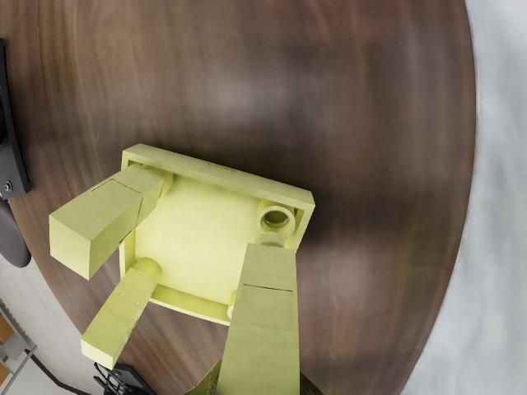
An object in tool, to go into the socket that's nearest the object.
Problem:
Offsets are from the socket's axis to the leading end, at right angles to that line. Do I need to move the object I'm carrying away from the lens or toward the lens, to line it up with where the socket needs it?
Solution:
I need to move it toward the lens.
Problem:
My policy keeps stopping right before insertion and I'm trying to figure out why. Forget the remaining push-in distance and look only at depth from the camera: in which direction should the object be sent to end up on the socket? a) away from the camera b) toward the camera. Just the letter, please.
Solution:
b
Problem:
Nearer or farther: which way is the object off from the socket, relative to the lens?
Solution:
Farther
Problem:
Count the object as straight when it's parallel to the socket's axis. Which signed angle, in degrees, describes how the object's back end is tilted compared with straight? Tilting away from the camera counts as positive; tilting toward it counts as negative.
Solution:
+2°
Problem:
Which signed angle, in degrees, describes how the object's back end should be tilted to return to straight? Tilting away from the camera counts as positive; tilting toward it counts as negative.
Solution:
-2°
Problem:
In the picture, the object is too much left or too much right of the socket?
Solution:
Too much left
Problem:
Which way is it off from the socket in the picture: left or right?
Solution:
Left
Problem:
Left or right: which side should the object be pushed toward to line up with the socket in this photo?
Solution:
right
